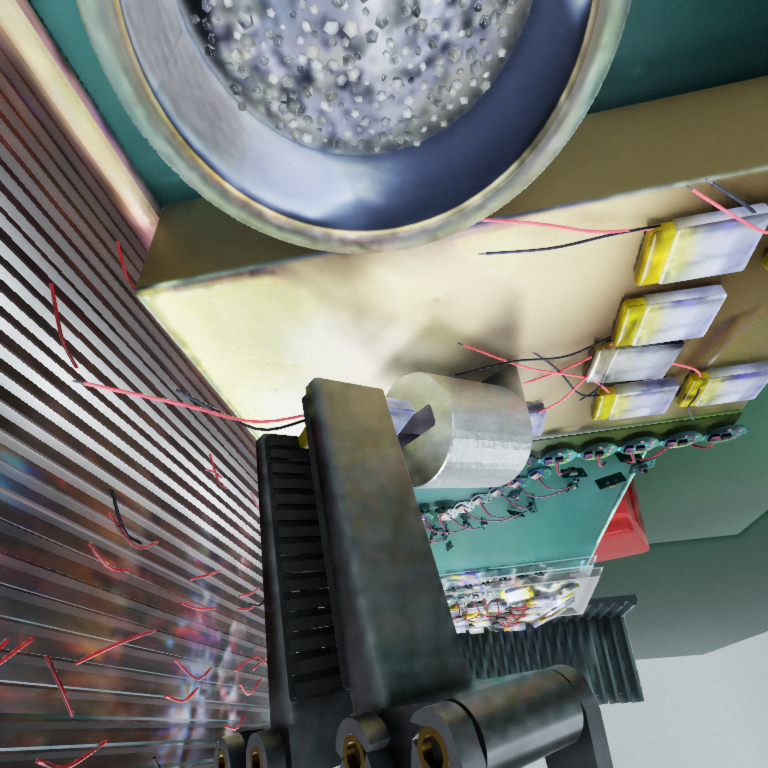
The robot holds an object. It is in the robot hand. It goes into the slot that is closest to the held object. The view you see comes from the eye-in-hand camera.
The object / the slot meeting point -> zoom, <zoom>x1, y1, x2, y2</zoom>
<zoom>150, 260, 560, 670</zoom>
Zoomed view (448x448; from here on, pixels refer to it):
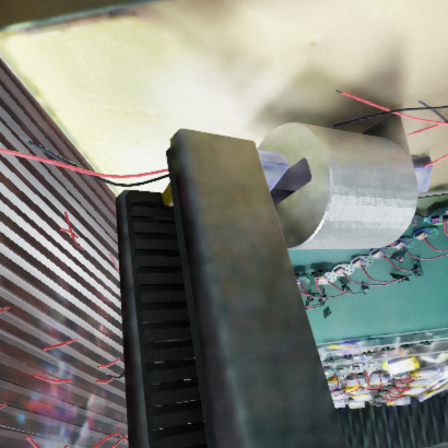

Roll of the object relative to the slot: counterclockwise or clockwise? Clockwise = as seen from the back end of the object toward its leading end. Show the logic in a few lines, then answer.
Across its leading end, its midline runs from x=265, y=176 to x=273, y=191
Matched to the slot, that would run from x=266, y=175 to x=271, y=192
So it's rolled about 16° counterclockwise
Final answer: counterclockwise

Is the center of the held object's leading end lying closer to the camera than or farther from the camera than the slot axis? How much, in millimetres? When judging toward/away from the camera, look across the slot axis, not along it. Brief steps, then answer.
Leading end at x=269, y=183, slot at x=285, y=184
Gap along the axis ≈ 8.2 mm
Pushed straight in, it lands at x=291, y=185
Its miss has a component of 6.1 px closer to the camera
Scale that way ≈ 2.28 px/mm
Offset = 6.1 / 2.28 = 2.7 mm
Final answer: closer, 2.7 mm

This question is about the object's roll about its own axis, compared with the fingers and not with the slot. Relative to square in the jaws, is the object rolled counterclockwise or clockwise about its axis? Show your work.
Across its leading end, its midline runs from x=265, y=176 to x=273, y=191
Square in the fingers, that would run from x=266, y=175 to x=271, y=192
So it's rolled about 15° counterclockwise
Final answer: counterclockwise

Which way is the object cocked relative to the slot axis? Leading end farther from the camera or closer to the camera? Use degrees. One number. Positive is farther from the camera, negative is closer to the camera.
0

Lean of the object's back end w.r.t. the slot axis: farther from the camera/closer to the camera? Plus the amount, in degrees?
0°

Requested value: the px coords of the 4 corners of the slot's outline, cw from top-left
x=260, y=189, x=305, y=155, x=313, y=179, x=266, y=211

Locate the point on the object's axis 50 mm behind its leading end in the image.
x=95, y=167

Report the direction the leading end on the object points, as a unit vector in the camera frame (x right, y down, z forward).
[0.79, 0.12, 0.61]

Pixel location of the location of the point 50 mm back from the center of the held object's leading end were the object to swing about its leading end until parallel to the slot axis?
x=94, y=169
